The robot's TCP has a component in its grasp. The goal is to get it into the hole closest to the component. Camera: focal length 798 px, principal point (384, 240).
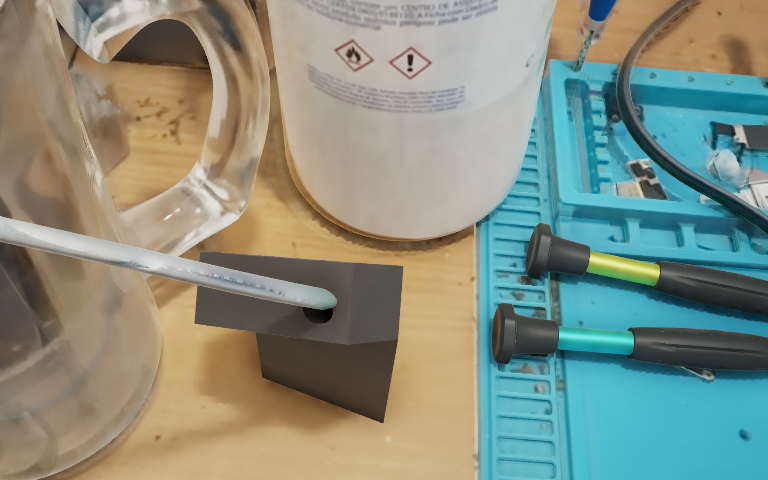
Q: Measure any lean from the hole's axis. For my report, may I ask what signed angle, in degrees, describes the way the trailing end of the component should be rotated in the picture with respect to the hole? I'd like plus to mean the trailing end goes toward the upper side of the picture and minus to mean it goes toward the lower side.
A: -7.7°
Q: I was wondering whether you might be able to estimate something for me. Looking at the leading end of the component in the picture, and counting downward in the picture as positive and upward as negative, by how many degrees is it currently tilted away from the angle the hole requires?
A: +7.7°
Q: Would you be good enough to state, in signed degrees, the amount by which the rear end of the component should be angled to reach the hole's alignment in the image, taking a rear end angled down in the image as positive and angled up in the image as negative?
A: +7.7°
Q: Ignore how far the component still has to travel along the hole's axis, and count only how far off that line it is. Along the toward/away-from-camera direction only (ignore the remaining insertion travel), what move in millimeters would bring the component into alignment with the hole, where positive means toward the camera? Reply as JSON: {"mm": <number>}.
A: {"mm": -4.1}
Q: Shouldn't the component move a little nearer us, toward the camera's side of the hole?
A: No
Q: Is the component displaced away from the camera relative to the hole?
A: No
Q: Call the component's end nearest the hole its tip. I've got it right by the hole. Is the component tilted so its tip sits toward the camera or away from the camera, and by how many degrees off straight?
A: Tip toward the camera, 4.6°
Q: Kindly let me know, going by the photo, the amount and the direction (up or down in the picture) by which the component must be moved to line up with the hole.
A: Down, 1.9 mm
